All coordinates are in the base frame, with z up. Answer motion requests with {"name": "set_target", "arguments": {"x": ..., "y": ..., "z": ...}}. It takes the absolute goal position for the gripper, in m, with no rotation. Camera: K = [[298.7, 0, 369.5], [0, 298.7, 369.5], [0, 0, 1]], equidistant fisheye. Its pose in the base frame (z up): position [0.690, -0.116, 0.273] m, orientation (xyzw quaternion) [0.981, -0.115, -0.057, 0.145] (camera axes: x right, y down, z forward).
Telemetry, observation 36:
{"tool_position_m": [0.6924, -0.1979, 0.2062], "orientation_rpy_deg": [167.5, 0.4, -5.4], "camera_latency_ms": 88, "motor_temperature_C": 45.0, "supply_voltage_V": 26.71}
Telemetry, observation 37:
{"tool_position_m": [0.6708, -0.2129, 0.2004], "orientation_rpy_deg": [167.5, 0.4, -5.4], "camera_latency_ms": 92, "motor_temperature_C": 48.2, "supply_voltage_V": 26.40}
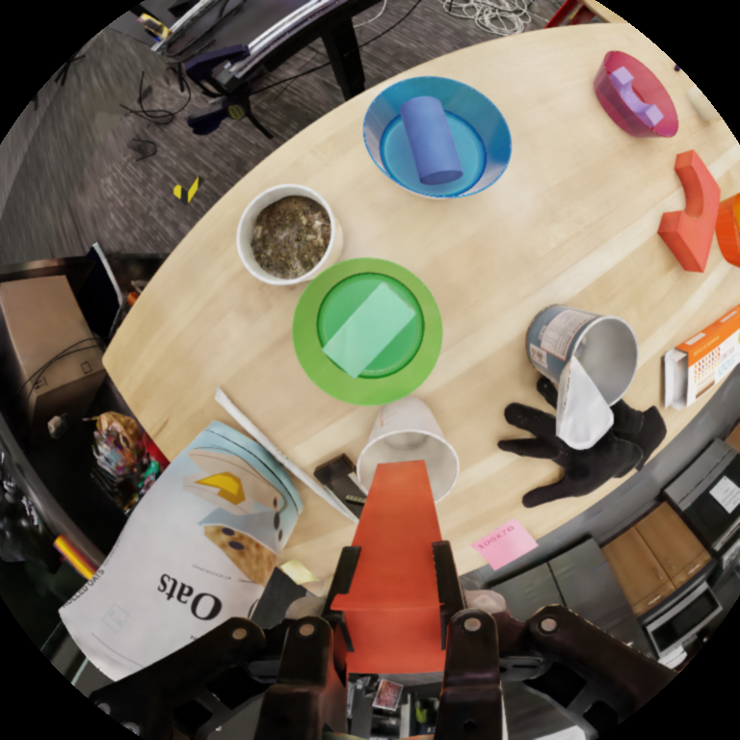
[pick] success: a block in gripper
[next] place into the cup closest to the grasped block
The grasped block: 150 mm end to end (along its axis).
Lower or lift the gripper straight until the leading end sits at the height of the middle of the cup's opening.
{"name": "set_target", "arguments": {"x": 0.6708, "y": -0.2129, "z": 0.1946}}

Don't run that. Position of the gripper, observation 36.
[0.6924, -0.1979, 0.2062]

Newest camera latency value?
92 ms

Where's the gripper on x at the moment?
0.6708 m

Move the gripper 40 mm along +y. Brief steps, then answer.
Now at [0.6708, -0.2129, 0.2004]
Move by [0.0000, 0.0400, 0.0000]
x: 0.6708 + 0.0000 = 0.6708
y: -0.2129 + 0.0400 = -0.1729
z: 0.2004 + 0.0000 = 0.2004
Answer: {"name": "set_target", "arguments": {"x": 0.6708, "y": -0.1729, "z": 0.2004}}
